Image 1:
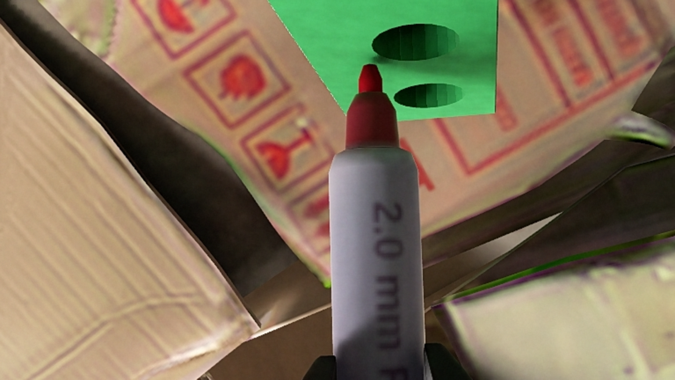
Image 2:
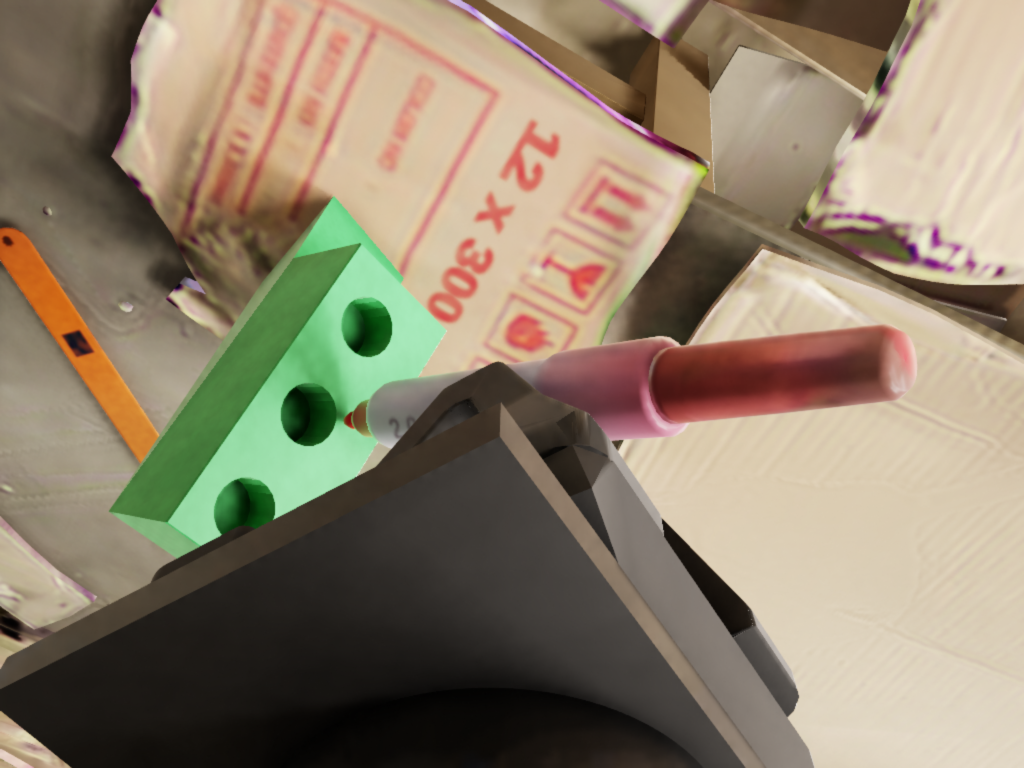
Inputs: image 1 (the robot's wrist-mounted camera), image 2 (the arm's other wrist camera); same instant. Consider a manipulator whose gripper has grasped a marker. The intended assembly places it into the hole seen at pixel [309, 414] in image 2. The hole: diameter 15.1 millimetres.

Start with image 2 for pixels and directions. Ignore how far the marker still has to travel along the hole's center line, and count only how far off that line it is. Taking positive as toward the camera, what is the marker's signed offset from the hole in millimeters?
-9.9 mm

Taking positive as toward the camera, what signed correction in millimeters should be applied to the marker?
+9.9 mm

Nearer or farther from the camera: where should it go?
nearer

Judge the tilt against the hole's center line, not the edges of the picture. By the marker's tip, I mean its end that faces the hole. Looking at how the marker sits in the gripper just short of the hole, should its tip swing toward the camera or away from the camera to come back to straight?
Its tip should swing 4° away from the camera.

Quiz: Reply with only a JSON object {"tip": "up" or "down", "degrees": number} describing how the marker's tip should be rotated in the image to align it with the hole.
{"tip": "up", "degrees": 4}

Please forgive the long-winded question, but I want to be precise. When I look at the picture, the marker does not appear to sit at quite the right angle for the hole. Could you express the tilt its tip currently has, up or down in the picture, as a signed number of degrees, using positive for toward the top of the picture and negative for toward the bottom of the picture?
-4°

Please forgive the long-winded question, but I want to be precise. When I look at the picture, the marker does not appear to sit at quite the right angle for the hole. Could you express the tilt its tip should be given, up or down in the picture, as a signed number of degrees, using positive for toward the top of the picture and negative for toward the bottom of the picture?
+4°

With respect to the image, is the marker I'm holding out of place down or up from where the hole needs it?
down

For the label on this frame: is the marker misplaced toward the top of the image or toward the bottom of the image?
Bottom

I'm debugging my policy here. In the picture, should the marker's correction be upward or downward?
Upward
